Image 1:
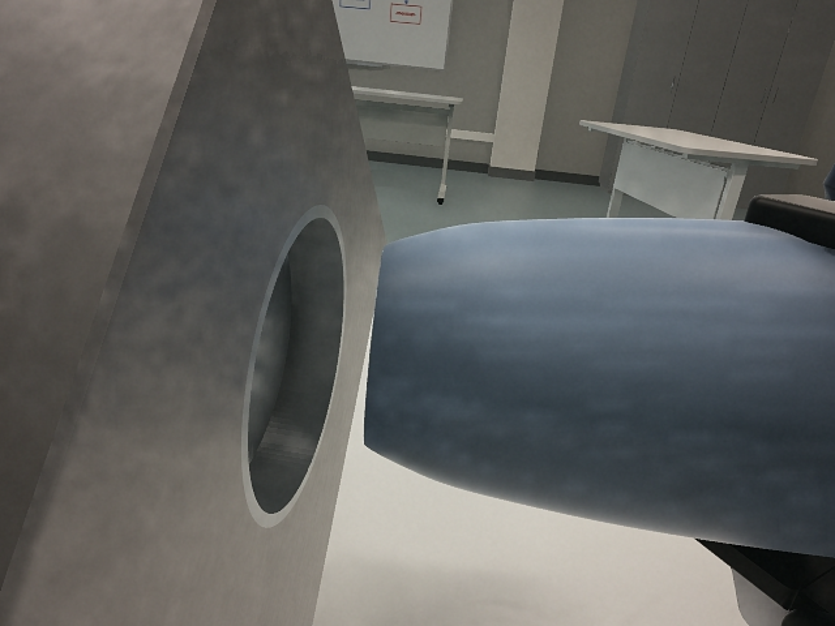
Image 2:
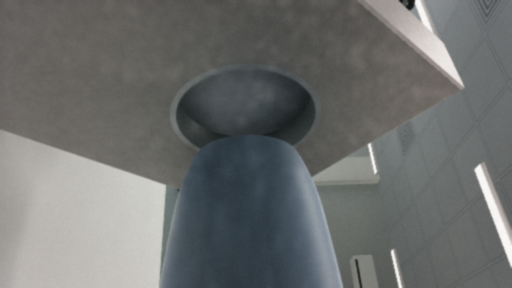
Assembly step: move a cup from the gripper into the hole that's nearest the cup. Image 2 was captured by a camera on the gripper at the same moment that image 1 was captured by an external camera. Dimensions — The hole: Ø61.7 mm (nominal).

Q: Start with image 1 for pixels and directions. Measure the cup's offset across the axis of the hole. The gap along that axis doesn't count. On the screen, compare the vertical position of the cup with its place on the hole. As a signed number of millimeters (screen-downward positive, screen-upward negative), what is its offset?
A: -6 mm
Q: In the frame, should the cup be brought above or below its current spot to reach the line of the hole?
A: Below
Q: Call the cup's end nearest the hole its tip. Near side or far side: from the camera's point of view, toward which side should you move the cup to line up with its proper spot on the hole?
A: Near side
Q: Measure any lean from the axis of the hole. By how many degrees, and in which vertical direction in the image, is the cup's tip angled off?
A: 3° down
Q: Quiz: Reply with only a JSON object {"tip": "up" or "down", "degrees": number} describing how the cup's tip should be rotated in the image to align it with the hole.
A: {"tip": "up", "degrees": 3}
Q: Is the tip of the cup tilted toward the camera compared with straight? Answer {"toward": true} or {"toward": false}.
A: {"toward": true}
